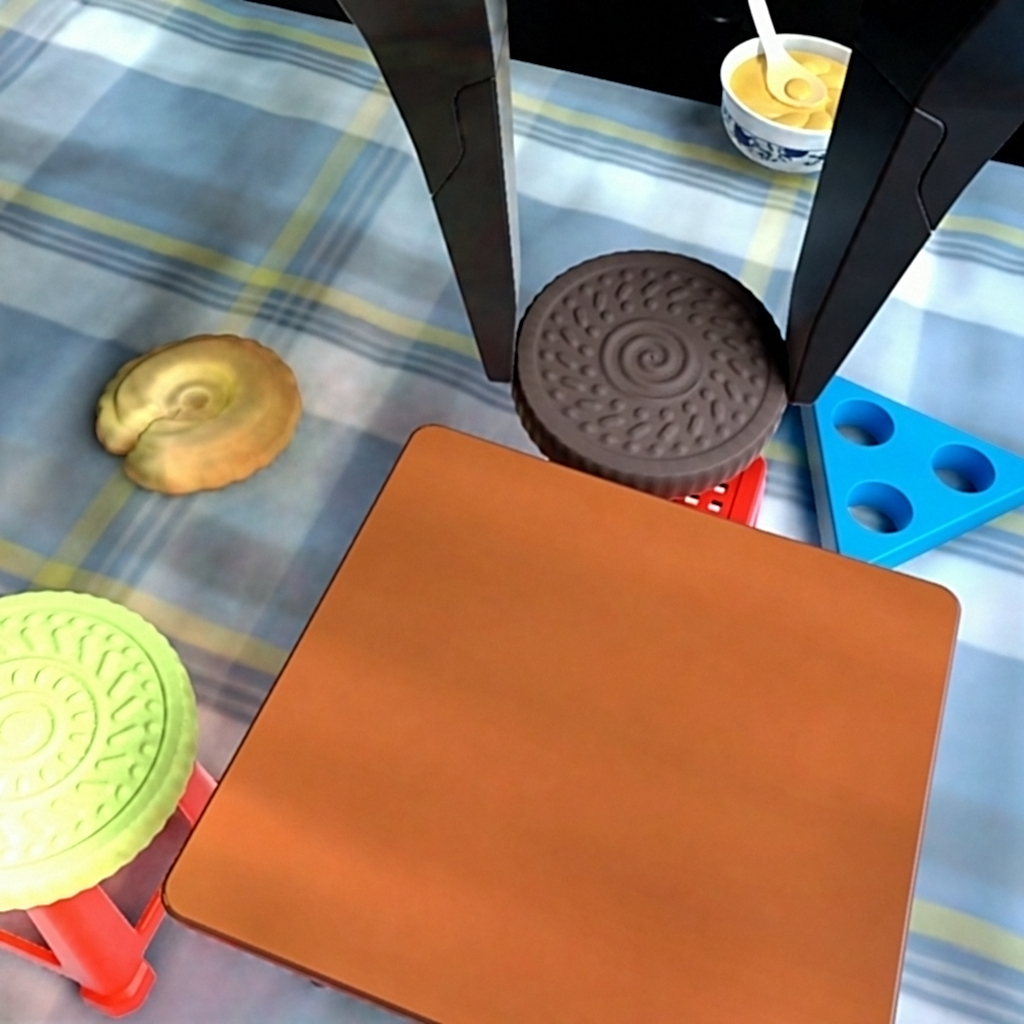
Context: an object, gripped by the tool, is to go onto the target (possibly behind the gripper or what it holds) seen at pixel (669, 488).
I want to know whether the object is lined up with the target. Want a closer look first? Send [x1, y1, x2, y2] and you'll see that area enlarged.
[350, 90, 880, 620]
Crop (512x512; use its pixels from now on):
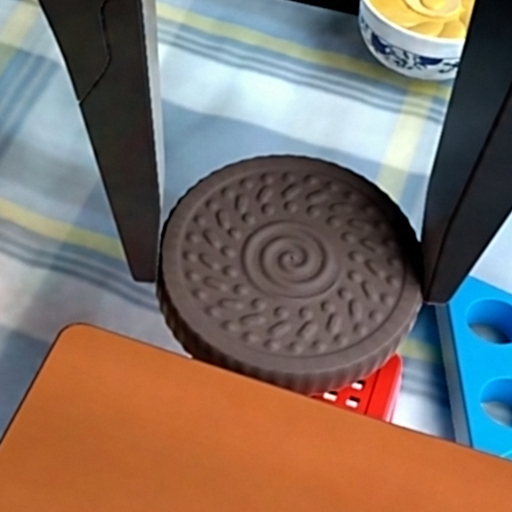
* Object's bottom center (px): (285, 284)
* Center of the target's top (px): (308, 385)
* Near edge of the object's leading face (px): (256, 397)
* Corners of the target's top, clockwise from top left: (252, 302), (408, 349), (370, 478), (201, 423)
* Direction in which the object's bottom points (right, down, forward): [-0.04, 0.44, 0.90]
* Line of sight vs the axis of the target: 38.2°
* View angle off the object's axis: 33.7°
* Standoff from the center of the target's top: 6 mm
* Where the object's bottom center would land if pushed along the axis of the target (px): (280, 308)

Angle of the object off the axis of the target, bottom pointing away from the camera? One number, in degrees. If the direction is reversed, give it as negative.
9.2

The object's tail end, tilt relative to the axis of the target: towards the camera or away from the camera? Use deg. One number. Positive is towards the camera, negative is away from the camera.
9.2

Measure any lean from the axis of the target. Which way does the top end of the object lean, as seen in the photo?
Right

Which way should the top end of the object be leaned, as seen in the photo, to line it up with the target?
Left

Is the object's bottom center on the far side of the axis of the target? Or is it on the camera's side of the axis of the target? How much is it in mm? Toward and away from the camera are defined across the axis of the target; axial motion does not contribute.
Far side, 16 mm

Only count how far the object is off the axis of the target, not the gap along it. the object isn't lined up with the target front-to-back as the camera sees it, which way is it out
back, away from the camera
